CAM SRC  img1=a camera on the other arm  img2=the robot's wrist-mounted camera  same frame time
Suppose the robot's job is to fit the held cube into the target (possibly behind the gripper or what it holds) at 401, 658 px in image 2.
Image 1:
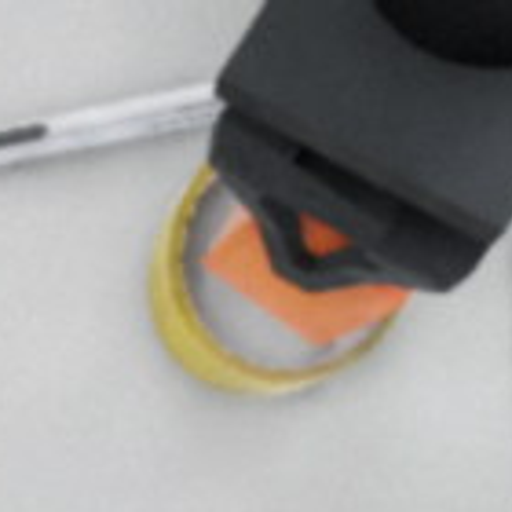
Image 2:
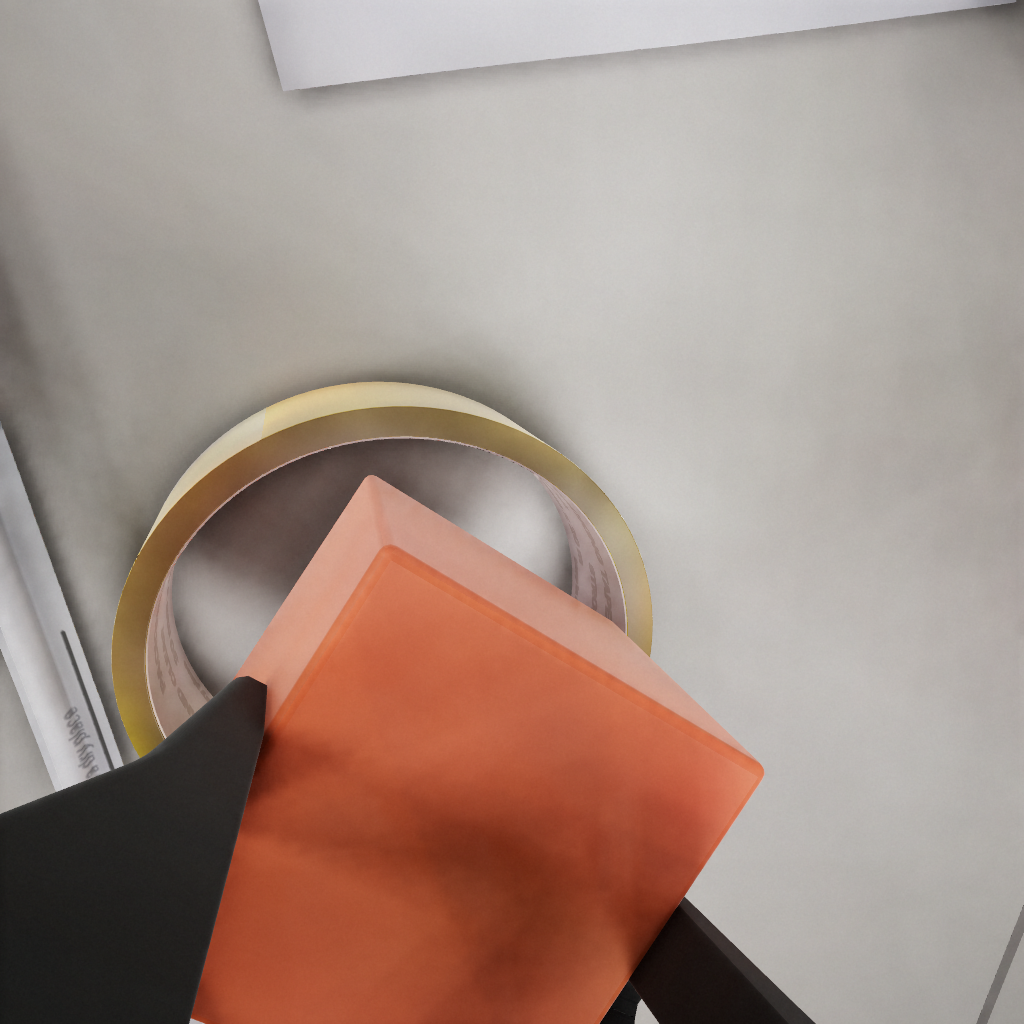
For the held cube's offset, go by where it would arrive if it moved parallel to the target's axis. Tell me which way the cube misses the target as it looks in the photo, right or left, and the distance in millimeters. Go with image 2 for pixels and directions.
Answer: Right, 0.7 millimeters
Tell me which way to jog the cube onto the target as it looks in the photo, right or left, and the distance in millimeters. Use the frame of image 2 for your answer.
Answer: Left, 0.7 millimeters
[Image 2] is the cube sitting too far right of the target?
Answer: yes
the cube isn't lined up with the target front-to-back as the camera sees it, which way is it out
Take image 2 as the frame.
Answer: back, away from the camera
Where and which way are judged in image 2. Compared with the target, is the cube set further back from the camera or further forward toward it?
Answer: Further back
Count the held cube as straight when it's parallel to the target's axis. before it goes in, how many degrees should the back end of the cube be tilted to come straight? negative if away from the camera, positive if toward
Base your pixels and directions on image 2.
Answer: -6°
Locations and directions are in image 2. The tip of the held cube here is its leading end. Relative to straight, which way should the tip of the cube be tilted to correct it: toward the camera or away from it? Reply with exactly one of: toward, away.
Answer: toward
